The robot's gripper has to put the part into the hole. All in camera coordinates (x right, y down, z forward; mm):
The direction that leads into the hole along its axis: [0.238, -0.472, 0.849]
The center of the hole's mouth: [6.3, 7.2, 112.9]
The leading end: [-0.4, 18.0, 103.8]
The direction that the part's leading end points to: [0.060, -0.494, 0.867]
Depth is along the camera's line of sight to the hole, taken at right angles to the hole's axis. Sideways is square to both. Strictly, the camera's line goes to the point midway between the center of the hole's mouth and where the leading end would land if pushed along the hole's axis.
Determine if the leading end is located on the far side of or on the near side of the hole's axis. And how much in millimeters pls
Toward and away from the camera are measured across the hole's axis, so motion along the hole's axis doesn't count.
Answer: Far side, 6 mm

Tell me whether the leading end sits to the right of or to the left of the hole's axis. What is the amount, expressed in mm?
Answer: Left, 2 mm

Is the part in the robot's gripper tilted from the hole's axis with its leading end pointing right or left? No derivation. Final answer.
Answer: Left
